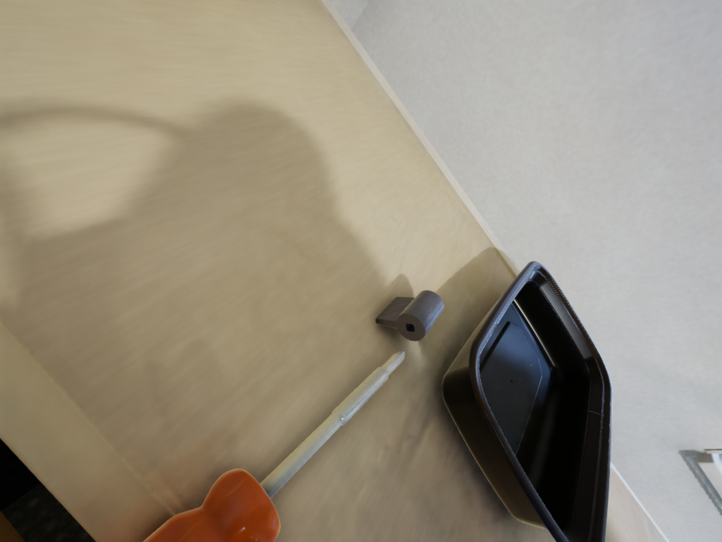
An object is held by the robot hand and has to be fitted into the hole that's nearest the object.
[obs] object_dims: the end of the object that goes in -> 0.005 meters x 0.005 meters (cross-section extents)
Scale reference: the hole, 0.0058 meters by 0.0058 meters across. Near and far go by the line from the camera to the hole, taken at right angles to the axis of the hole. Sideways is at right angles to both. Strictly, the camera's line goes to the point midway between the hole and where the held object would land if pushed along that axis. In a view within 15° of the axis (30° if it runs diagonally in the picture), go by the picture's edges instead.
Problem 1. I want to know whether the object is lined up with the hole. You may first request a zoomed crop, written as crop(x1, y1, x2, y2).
crop(360, 290, 460, 390)
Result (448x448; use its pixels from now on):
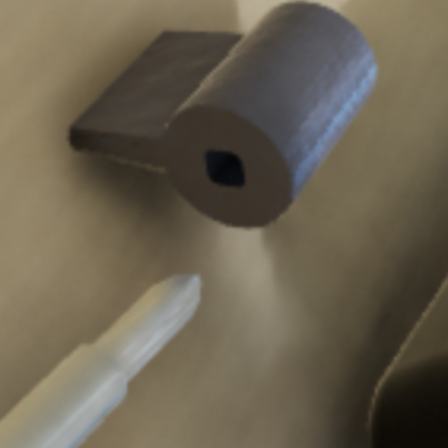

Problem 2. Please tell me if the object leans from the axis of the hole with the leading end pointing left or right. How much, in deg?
6° right

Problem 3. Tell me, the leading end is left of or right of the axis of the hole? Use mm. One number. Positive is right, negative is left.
5.7

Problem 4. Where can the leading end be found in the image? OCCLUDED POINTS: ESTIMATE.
(196, 276)

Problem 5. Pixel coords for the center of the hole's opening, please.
(224, 168)

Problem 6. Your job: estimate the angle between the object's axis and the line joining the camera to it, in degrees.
47

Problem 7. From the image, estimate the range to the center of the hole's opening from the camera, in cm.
20.6 cm

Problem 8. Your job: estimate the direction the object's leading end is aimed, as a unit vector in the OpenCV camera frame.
[0.62, -0.35, 0.71]

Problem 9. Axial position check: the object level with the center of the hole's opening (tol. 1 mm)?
No

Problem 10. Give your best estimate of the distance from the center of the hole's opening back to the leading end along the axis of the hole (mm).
18.3

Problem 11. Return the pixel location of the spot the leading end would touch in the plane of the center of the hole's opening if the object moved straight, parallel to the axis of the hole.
(256, 197)
